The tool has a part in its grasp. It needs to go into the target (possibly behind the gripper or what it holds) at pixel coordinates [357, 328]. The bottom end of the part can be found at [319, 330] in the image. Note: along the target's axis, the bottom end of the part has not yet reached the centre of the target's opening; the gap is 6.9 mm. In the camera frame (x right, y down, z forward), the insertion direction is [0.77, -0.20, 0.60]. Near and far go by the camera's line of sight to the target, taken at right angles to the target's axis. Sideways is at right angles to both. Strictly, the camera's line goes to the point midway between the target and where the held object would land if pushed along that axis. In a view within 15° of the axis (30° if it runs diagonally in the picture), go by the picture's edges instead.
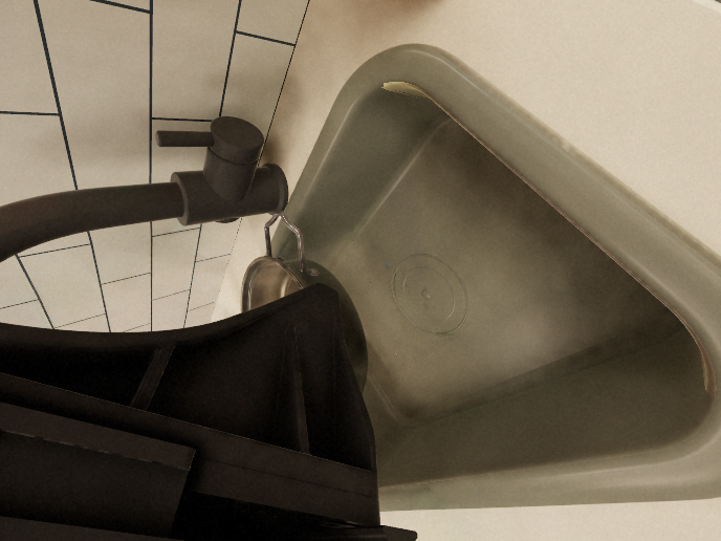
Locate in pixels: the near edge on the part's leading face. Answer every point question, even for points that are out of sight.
[358, 308]
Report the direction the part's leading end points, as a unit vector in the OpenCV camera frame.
[0.80, -0.14, 0.58]
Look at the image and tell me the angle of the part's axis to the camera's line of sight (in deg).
58°
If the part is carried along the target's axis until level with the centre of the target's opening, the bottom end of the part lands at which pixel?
[328, 325]
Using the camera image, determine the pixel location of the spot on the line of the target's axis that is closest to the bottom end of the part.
[348, 333]
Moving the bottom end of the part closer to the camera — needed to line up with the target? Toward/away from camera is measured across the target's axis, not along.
yes
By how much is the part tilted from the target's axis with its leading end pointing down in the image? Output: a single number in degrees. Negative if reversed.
4
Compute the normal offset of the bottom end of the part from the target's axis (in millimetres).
26.8 mm
